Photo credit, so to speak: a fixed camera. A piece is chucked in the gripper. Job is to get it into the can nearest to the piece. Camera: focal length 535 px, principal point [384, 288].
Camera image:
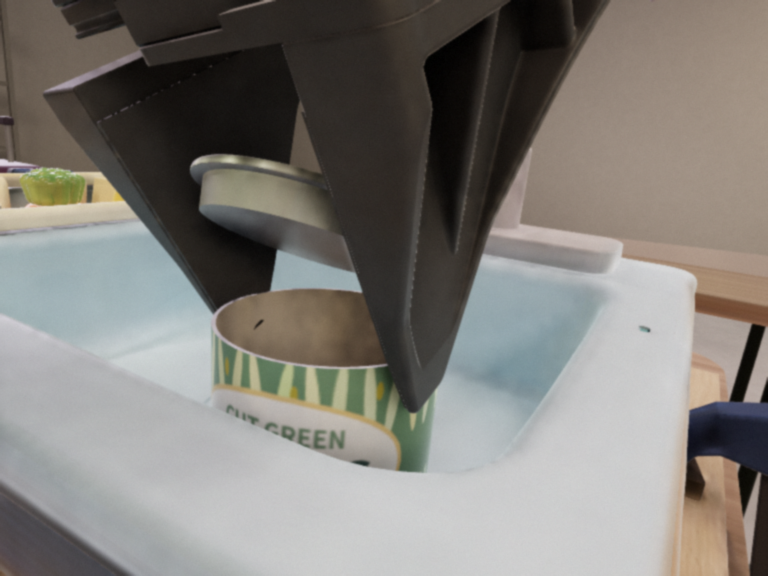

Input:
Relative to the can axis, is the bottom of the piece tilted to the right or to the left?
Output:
left

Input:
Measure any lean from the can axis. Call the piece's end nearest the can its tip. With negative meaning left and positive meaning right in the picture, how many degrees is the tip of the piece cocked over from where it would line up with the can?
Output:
-13°

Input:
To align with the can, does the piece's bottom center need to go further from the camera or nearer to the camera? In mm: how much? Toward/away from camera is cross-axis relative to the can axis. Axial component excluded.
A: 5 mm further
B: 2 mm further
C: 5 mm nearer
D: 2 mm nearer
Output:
A

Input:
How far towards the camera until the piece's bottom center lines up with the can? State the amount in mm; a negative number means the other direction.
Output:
-5

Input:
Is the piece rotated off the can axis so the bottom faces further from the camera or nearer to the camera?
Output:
nearer

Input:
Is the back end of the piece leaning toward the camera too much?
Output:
No

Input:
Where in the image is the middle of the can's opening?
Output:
[330, 320]

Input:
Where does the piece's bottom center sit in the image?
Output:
[314, 247]

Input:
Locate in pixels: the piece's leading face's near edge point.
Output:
[324, 229]

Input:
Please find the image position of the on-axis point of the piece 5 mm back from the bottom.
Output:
[320, 228]

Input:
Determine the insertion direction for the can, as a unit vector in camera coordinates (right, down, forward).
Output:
[-0.09, 0.96, 0.27]

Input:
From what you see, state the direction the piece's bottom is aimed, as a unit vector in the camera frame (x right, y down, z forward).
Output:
[-0.28, 0.95, -0.11]

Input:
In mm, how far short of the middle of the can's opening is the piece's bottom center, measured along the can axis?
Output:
21 mm

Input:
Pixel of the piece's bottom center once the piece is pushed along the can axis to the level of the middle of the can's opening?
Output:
[310, 326]

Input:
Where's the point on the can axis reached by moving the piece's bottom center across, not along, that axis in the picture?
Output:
[335, 244]
